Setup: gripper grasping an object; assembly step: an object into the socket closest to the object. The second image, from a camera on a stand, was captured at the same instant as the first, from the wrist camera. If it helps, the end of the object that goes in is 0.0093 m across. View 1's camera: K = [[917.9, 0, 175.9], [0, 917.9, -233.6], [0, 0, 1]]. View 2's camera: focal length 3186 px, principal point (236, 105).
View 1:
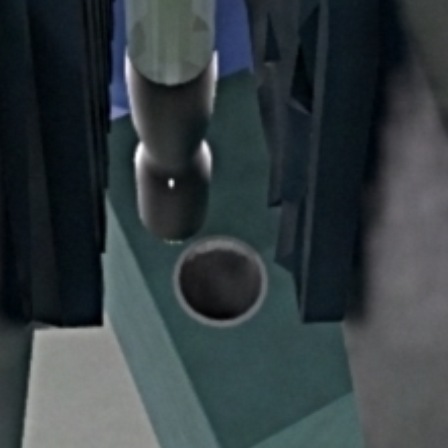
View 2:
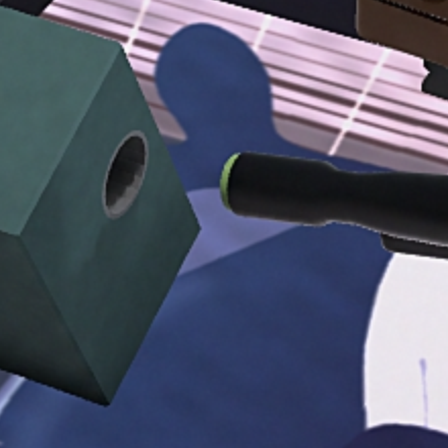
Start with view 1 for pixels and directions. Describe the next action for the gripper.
Tilt the object's tail end 13° to the far side, pivoting on its leading end. Move the object 6 mm right. Then push it straight in.
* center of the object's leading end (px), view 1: (174, 210)
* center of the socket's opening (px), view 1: (220, 278)
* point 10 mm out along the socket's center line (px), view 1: (220, 234)
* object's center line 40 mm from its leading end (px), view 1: (170, 46)
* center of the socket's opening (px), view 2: (125, 174)
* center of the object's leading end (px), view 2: (235, 182)
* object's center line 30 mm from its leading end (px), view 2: (419, 206)
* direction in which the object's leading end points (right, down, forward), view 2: [-0.85, -0.10, 0.51]
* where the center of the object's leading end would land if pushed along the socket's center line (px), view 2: (146, 154)
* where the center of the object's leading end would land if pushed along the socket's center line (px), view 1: (176, 276)

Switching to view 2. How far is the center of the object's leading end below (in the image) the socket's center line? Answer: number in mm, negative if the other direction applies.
-4
